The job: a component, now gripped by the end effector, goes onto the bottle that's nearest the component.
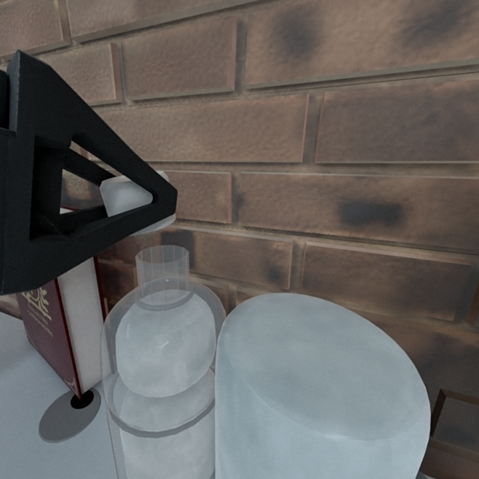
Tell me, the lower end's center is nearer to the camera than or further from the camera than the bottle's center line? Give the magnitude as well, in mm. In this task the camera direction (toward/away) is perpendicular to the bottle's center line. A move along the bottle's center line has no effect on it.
Further, 7.5 mm
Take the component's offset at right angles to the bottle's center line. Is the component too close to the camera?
No.
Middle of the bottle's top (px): (162, 253)
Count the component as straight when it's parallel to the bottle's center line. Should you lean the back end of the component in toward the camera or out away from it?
away
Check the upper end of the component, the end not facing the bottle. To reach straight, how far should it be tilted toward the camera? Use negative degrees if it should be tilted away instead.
-4°
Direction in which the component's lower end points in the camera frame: [0.12, 0.91, 0.39]
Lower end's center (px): (145, 223)
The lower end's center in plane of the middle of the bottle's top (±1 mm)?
No
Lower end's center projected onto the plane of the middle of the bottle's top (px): (147, 250)
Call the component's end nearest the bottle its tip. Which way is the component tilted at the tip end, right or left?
Right
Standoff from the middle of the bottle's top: 18.4 mm
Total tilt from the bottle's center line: 10°
